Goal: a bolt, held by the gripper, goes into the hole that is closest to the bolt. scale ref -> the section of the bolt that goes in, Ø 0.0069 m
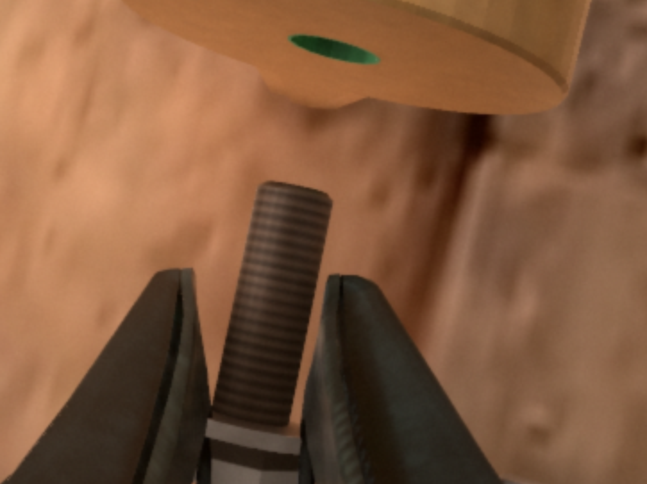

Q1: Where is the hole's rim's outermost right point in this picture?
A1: [376, 60]
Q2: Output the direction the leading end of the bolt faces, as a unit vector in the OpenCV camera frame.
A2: [0.20, -0.97, 0.10]
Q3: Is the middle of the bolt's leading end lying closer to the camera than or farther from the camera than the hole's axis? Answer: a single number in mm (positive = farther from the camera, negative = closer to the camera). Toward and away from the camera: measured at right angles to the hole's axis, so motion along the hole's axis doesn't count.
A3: -2
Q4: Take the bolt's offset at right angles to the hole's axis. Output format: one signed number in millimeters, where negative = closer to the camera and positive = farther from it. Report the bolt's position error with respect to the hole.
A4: -2
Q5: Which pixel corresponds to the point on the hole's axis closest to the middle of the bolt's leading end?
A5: [297, 189]
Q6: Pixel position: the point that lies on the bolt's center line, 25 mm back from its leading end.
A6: [238, 472]
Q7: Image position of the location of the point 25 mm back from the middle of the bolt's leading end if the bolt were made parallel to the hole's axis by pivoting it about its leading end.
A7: [222, 468]
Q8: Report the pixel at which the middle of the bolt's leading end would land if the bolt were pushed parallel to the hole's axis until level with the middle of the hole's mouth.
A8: [333, 45]
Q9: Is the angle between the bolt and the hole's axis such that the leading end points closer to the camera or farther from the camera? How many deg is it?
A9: closer, 0.1°
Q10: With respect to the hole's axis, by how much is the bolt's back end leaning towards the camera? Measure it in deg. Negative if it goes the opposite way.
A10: -0.1
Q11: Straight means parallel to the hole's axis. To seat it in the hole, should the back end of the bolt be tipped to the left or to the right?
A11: left
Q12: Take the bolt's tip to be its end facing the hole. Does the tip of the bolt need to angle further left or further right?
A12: Further right
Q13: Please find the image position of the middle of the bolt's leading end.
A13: [296, 187]
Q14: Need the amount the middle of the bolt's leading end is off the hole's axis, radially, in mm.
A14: 2 mm
